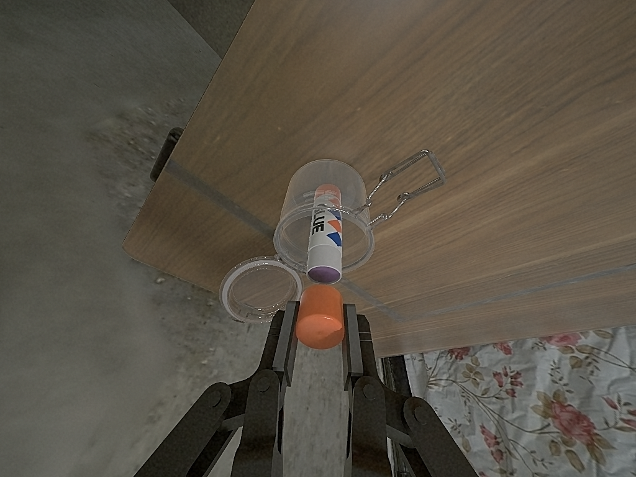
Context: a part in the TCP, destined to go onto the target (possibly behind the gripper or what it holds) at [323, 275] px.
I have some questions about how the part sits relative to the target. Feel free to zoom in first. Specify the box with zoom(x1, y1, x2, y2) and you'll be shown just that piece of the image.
zoom(240, 240, 370, 370)
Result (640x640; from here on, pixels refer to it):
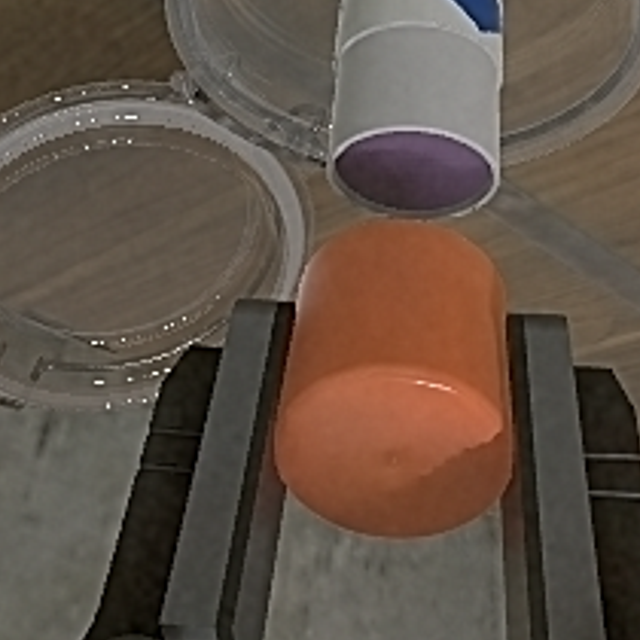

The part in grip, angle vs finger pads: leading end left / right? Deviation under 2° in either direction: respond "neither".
neither

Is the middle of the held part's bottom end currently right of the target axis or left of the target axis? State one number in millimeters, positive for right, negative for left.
-1

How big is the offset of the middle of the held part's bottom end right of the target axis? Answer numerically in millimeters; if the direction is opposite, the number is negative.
-1

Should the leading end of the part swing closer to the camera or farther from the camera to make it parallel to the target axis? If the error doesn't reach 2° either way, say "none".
closer

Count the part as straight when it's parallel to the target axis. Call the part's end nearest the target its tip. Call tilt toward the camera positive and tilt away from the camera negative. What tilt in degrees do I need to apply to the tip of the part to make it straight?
+22°
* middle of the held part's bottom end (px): (402, 302)
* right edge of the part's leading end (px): (505, 308)
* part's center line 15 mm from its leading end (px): (396, 392)
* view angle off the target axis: 58°
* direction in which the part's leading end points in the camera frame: [0.06, -0.43, 0.90]

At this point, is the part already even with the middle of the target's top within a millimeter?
no
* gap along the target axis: 19 mm
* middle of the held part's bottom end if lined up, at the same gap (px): (406, 301)
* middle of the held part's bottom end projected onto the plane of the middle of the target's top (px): (408, 178)
